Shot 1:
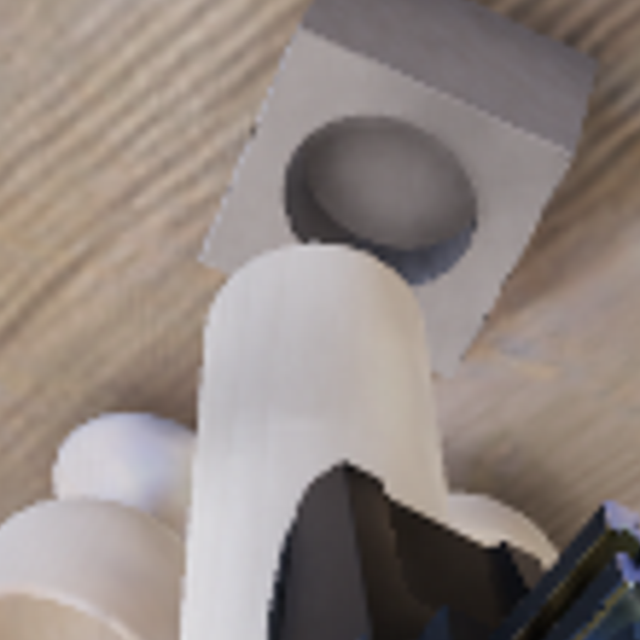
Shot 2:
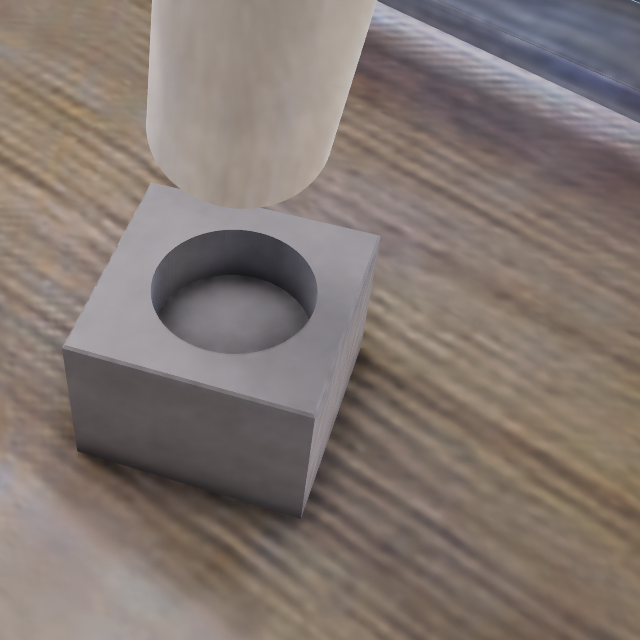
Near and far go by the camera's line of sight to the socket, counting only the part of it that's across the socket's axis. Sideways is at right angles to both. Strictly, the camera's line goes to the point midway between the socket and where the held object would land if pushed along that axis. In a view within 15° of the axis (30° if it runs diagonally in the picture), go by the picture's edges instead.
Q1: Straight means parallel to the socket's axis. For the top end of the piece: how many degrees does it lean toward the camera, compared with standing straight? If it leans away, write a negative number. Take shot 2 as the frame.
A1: +15°
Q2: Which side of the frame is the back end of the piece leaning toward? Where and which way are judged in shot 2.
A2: Right
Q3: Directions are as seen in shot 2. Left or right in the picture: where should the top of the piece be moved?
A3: Left
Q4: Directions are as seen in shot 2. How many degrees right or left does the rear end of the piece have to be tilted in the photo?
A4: 5° left.
